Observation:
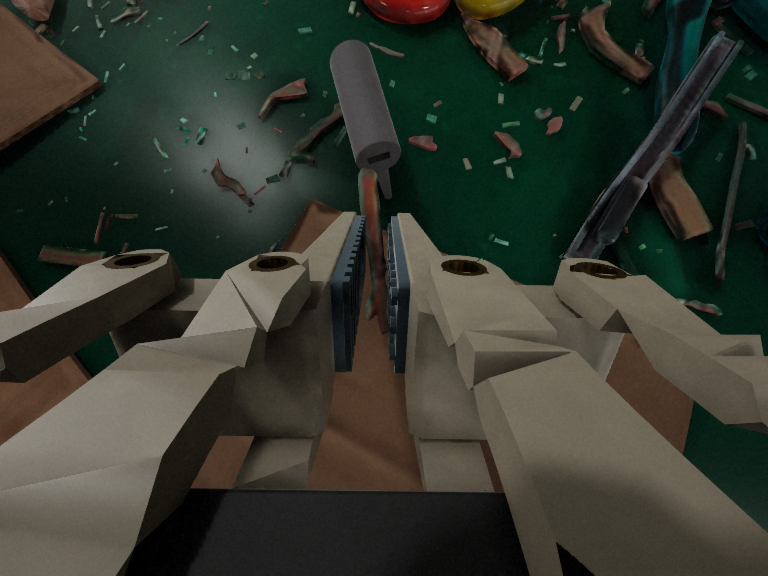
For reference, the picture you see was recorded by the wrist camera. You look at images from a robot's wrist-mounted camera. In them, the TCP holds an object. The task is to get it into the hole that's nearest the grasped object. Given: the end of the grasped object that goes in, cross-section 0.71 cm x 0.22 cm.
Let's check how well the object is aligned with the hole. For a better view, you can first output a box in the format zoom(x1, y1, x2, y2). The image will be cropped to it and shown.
zoom(310, 80, 470, 240)
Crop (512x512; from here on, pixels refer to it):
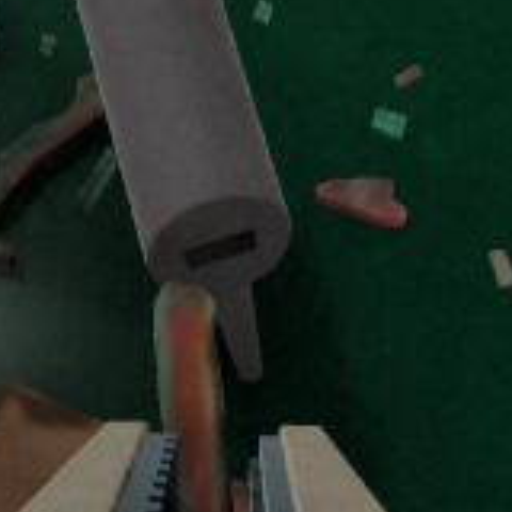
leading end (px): [179, 282]
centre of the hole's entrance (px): [219, 250]
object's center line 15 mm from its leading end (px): [194, 417]
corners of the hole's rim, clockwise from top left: [181, 251], [253, 228], [257, 248], [187, 270]
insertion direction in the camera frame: [-0.25, -0.94, 0.24]
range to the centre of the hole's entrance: 12.8 cm
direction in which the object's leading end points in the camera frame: [-0.11, -0.99, 0.05]
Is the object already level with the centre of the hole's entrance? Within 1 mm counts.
no
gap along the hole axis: 0.83 cm
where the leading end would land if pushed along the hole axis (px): [162, 219]
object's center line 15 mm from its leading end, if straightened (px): [212, 403]
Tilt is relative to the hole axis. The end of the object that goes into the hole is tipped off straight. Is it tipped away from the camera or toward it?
toward
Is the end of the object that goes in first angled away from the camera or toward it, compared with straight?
toward
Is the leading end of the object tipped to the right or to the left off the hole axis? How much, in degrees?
right, 9.2 degrees
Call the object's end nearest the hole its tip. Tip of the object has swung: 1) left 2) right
2
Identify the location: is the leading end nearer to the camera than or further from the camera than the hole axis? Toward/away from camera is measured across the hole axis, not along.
nearer
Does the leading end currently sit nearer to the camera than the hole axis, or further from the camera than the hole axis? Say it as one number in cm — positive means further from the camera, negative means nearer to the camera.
-0.82
